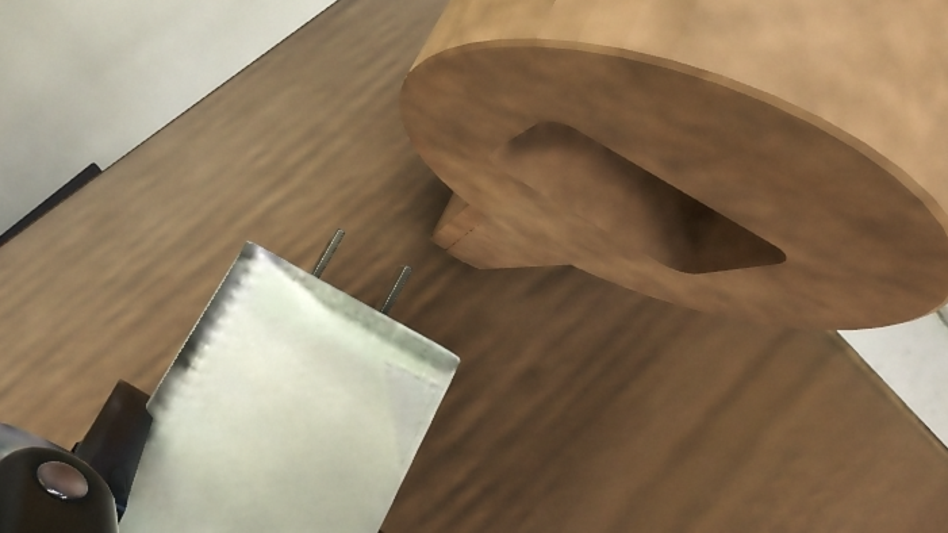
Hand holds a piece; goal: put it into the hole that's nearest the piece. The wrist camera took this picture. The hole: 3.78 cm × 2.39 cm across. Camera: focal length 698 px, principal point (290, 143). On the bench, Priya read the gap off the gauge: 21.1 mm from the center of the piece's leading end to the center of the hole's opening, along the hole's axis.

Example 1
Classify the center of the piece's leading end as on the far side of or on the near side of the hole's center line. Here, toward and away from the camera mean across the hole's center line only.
far side

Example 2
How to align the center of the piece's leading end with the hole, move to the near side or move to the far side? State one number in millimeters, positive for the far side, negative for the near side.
-10

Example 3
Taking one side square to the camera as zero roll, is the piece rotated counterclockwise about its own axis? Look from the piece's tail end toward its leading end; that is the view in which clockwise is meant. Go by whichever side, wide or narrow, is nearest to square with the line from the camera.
no

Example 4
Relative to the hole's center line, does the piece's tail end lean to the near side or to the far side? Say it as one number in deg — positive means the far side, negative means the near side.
4

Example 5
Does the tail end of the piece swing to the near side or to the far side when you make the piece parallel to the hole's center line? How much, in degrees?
near side, 4°

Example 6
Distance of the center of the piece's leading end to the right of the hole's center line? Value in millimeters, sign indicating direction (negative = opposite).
-31

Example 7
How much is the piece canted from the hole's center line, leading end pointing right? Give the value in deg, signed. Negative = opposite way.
1

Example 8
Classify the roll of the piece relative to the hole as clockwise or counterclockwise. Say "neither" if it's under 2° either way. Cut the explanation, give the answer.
neither

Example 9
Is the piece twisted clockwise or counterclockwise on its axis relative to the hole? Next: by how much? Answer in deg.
counterclockwise, 1°
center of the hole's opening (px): (623, 203)
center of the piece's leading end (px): (373, 248)
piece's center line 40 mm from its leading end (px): (249, 476)
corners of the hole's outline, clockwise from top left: (481, 158), (550, 114), (802, 261), (681, 276)
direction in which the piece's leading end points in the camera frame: [0.50, -0.84, 0.21]
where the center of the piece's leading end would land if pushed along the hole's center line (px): (429, 143)
